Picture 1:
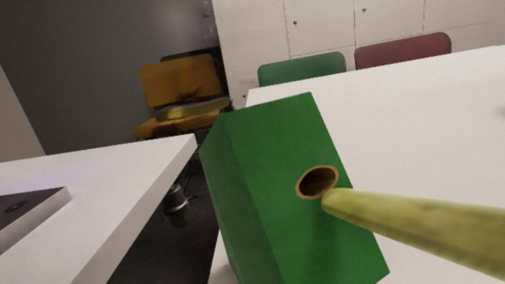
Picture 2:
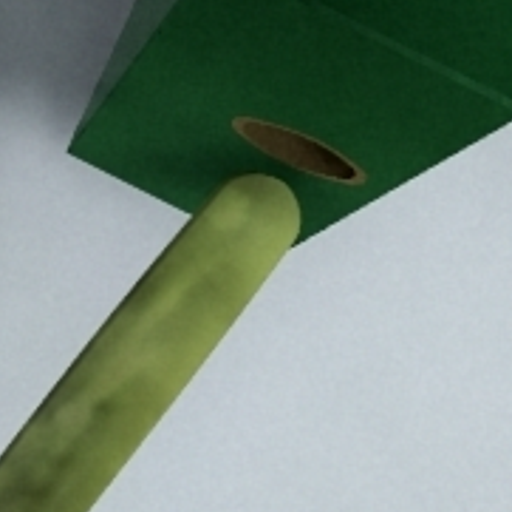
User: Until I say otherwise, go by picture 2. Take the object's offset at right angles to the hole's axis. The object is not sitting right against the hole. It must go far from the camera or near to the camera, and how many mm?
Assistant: Near to the camera, by 6.8 mm.
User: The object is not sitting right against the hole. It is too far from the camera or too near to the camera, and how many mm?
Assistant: Too far from the camera, by 6.8 mm.
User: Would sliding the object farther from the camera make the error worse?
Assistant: Yes
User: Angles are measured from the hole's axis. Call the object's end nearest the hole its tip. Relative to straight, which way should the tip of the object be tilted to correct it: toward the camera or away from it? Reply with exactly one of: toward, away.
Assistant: away
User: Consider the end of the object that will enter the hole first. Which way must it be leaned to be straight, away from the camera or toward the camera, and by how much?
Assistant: Away from the camera, 2°
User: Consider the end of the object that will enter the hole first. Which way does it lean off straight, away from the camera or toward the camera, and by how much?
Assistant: Toward the camera, 2°
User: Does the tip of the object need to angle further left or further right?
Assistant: Further left
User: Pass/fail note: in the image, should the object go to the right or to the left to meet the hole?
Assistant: To the right
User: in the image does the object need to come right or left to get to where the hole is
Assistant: right
